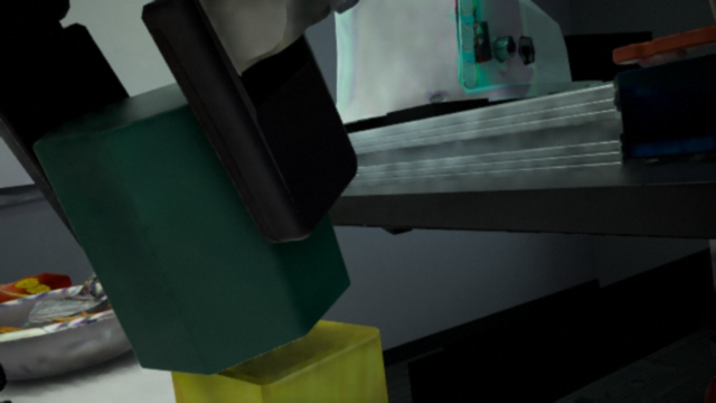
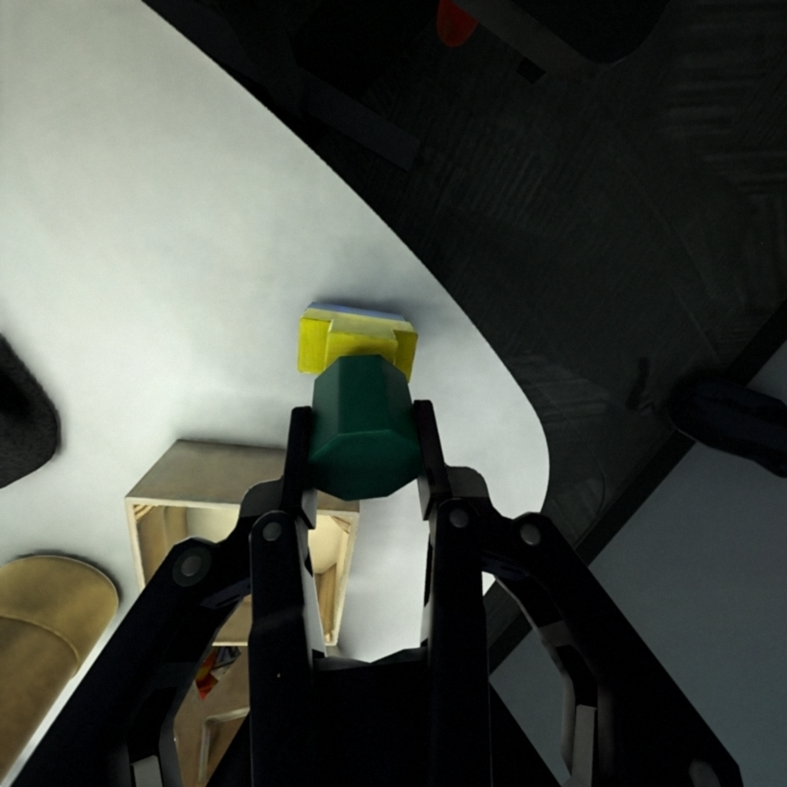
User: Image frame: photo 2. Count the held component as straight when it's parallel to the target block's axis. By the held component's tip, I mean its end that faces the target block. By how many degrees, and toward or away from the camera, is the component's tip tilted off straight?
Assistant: 18 degrees, toward the camera.
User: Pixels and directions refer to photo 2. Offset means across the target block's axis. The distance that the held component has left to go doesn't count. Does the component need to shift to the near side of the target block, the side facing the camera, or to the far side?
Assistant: near
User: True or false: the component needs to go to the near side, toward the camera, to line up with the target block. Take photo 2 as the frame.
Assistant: True
